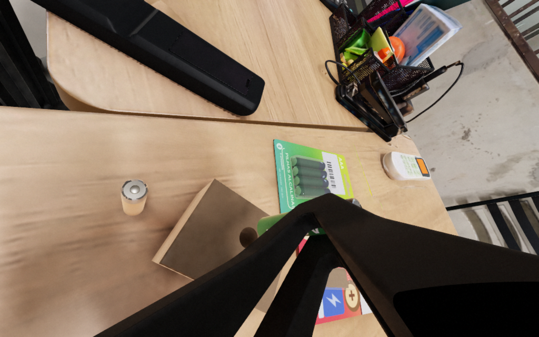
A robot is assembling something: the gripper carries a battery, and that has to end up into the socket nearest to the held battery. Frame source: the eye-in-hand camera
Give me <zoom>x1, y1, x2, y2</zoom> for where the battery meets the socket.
<zoom>210, 190, 310, 290</zoom>
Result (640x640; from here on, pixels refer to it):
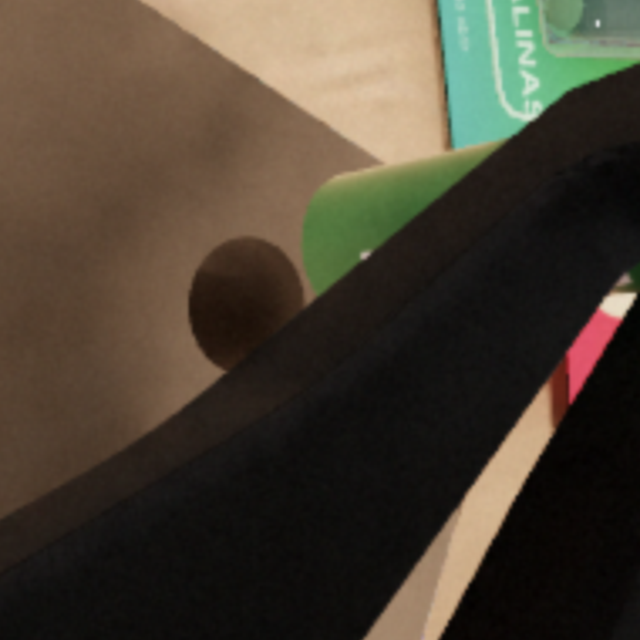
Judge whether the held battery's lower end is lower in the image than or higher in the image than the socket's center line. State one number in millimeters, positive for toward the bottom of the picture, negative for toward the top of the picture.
-3.1
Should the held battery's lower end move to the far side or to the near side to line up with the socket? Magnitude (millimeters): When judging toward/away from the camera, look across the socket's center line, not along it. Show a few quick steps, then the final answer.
Leading end at (348, 248), socket at (248, 304)
Gap along the axis ≈ 26.3 mm
Pushed straight in, it lands at (190, 276)
Its miss has a component of 54.6 px to the near side
Scale that way ≈ 10.12 px/mm
Offset = 54.6 / 10.12 = 5.4 mm
Answer: 5.4 mm to the far side
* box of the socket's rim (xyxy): [188, 237, 304, 375]
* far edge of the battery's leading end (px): (396, 241)
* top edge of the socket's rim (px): (241, 236)
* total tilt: 12°
